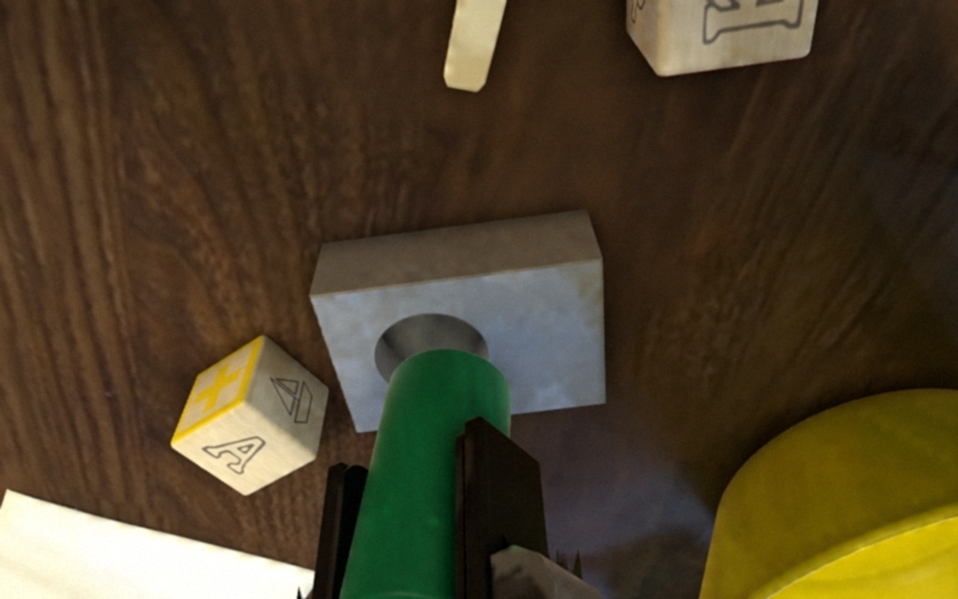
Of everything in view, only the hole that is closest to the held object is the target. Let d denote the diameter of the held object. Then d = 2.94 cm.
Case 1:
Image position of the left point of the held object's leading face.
(389, 387)
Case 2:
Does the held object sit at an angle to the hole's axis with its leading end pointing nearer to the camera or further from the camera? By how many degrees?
1° nearer
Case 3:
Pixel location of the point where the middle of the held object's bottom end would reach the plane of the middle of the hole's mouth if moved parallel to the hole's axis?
(449, 339)
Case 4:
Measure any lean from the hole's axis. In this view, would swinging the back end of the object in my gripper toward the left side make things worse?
Yes
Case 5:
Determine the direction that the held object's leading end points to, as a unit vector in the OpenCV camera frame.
[0.06, -0.62, 0.78]
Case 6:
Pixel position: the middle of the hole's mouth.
(431, 357)
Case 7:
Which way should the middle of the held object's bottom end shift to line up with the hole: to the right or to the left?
Left
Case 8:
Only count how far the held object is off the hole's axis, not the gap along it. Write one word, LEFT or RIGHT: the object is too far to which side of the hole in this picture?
RIGHT
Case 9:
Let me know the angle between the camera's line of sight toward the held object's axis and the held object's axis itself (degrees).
46
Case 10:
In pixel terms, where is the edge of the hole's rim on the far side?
(432, 398)
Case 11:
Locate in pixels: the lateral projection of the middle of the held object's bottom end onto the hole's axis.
(430, 411)
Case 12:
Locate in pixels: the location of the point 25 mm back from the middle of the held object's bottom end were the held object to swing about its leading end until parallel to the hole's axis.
(451, 476)
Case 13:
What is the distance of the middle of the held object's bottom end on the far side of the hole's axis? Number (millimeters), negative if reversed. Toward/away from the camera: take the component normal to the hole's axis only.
-6.6
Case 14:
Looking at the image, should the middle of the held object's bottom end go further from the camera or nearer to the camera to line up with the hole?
Further
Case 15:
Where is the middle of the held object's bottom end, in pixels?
(450, 391)
